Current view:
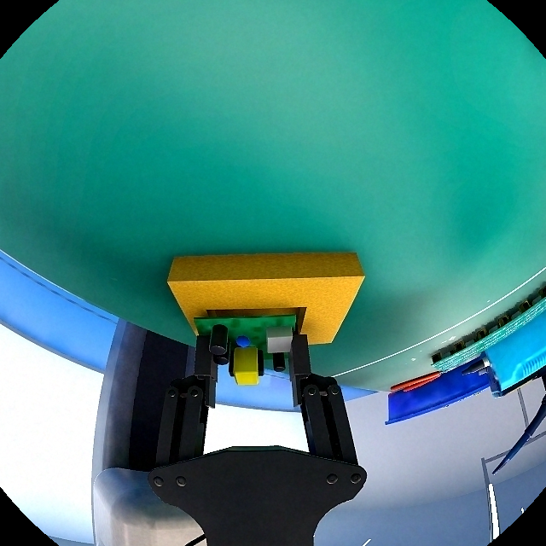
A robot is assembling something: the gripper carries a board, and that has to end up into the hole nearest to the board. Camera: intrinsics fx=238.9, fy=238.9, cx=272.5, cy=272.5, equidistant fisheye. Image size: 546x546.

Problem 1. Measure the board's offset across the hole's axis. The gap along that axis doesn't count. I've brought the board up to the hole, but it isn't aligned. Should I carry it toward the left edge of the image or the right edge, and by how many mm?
The right edge, 6 mm
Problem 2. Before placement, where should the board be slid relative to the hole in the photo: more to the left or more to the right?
It should be slid more to the right.
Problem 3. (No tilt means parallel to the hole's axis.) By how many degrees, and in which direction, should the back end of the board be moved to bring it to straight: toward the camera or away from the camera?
13°, away from the camera
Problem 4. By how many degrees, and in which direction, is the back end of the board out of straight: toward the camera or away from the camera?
13°, toward the camera
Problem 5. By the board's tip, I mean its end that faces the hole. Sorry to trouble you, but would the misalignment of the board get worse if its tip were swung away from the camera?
Yes
